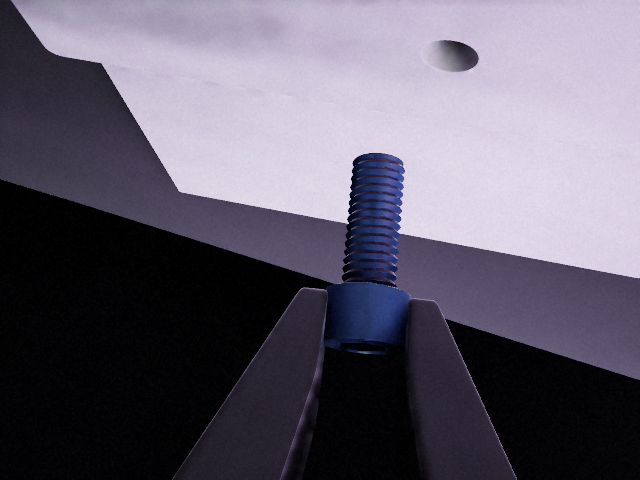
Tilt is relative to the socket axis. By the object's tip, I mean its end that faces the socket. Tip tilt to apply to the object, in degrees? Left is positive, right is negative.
-6.0°
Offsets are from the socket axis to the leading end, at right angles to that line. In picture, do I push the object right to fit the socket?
Yes
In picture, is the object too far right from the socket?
No
